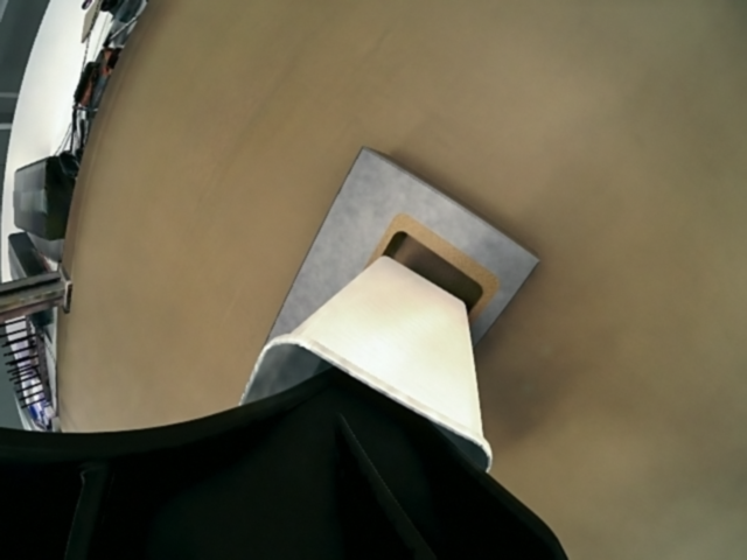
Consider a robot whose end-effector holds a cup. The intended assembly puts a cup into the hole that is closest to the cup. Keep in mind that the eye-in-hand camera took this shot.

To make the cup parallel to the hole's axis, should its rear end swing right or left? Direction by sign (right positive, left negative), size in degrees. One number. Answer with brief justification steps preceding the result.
Leading end at [381, 347]
30 mm back along its center line: [366, 381]
If it were straight, that would be at [353, 373]
The difference has a component of 12.7 px right
At about 2.28 px/mm, that's 12.7 / 2.28 = 5.6 mm
Its rear end leans asin(5.6 / 30) = 11° that way, so its leading end points left
Answer: -11
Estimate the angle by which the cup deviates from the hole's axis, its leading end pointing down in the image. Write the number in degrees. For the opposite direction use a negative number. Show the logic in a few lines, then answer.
Leading end at [381, 347]
30 mm back along its center line: [366, 381]
If it were straight, that would be at [353, 373]
The difference has a component of 6.0 px down in the image
At about 2.17 px/mm, that's 6.0 / 2.17 = 2.8 mm
Its rear end leans asin(2.8 / 30) = 5° that way, so its leading end points up in the image
Answer: -5
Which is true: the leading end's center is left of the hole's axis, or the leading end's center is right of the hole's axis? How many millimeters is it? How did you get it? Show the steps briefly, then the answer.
Leading end at [381, 347], hole at [393, 329]
Gap along the axis ≈ 7.6 mm
Pushed straight in, it lands at [387, 342]
Its miss has a component of 6.6 px left
Scale that way ≈ 1.93 px/mm
Offset = 6.6 / 1.93 = 3.4 mm
Answer: left, 3.4 mm
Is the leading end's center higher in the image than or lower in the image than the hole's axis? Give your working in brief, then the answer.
Leading end at [381, 347], hole at [393, 329]
Gap along the axis ≈ 7.6 mm
Pushed straight in, it lands at [387, 342]
Its miss has a component of 13.6 px down in the image
Scale that way ≈ 1.9 px/mm
Offset = 13.6 / 1.9 = 7.2 mm
Answer: lower
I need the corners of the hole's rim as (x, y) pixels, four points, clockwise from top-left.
[398, 227], [486, 289], [389, 414], [320, 359]
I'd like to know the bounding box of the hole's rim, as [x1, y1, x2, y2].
[320, 227, 486, 414]
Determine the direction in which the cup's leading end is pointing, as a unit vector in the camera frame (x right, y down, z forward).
[0.22, -0.29, 0.93]
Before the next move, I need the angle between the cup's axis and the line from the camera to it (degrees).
30 deg
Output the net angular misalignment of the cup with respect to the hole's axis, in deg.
12 deg
